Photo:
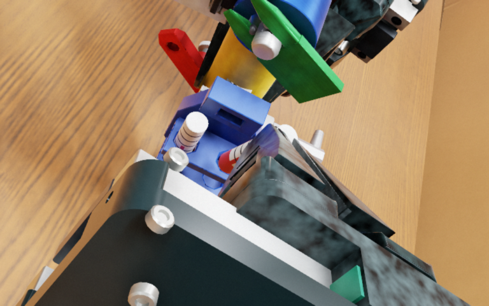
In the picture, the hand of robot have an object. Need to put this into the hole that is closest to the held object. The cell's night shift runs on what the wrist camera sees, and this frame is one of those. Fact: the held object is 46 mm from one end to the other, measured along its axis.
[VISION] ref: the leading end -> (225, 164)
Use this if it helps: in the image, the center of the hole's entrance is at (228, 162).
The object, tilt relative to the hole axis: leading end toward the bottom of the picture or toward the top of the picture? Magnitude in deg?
7 degrees up
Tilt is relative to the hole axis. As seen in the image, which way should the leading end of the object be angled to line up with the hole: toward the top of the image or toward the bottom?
bottom
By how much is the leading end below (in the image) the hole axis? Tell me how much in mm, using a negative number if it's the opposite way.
4.8
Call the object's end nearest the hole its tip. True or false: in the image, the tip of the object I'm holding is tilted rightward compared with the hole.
False
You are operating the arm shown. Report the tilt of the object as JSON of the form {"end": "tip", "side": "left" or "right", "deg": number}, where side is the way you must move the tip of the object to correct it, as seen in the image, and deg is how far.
{"end": "tip", "side": "right", "deg": 9}
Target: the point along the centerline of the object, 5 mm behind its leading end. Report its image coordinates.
(231, 161)
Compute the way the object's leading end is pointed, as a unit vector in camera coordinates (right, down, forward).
[-0.48, 0.22, 0.85]
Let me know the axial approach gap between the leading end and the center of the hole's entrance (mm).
9.0
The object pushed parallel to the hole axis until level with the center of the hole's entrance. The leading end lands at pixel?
(219, 171)
